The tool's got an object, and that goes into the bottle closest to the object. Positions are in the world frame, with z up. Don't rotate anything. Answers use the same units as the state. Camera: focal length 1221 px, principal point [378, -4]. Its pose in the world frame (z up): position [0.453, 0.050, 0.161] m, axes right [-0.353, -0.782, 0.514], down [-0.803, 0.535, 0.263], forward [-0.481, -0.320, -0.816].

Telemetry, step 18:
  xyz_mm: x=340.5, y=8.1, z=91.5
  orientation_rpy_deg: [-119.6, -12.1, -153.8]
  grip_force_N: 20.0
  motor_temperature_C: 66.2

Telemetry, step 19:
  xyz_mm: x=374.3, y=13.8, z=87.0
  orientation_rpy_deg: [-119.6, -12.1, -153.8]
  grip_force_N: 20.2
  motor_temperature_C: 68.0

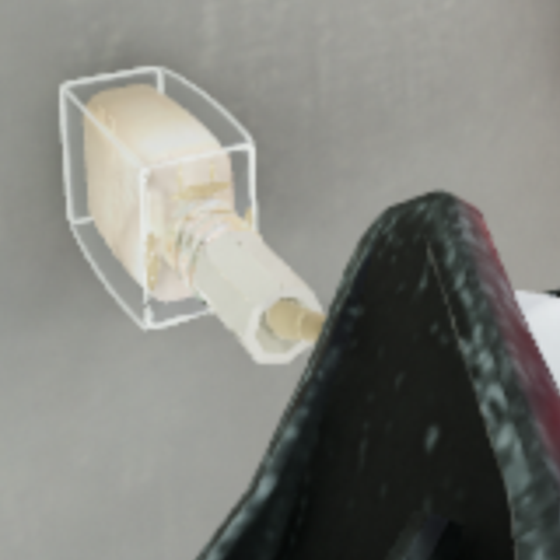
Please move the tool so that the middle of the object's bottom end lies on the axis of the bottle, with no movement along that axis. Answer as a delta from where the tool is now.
x=-5.7, y=-1.2, z=0.0

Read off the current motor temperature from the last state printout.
68.0 C

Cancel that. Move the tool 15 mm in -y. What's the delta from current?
x=0.0, y=-15.0, z=0.0

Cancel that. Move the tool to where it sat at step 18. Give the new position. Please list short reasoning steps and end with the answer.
Now at x=374.3, y=13.8, z=87.0
Move by x=-33.8, y=-5.7, z=4.5
x: 374.3 - 33.8 = 340.5
y: 13.8 - 5.7 = 8.1
z: 87.0 + 4.5 = 91.5
Answer: x=340.5, y=8.1, z=91.5
